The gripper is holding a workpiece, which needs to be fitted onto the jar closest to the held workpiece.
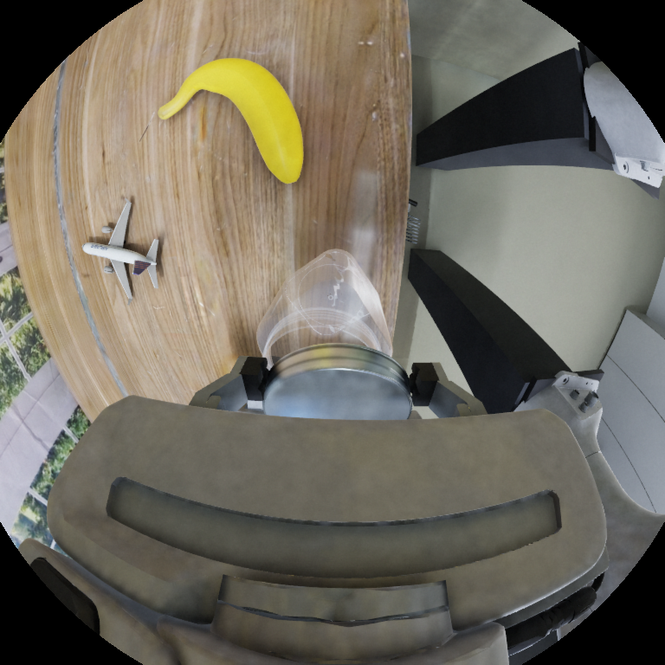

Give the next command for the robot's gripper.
Swing the workpiece's tail end 10° to the near side, pivoting on its leading end. Move the workpiece 11.1 mm left. Then push it straight on.

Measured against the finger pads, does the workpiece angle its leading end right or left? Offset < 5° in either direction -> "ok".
ok

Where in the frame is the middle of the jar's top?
(320, 378)

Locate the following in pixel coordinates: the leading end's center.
(337, 394)

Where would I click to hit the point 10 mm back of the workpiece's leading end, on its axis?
(337, 409)

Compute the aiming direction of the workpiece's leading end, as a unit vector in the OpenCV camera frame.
[0.03, -0.66, 0.75]

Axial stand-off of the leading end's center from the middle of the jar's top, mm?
13.2 mm

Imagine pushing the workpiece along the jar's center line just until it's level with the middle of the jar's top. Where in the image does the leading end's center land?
(338, 379)

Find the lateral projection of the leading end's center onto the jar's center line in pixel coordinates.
(318, 393)

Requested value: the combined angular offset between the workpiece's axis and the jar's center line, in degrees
10°
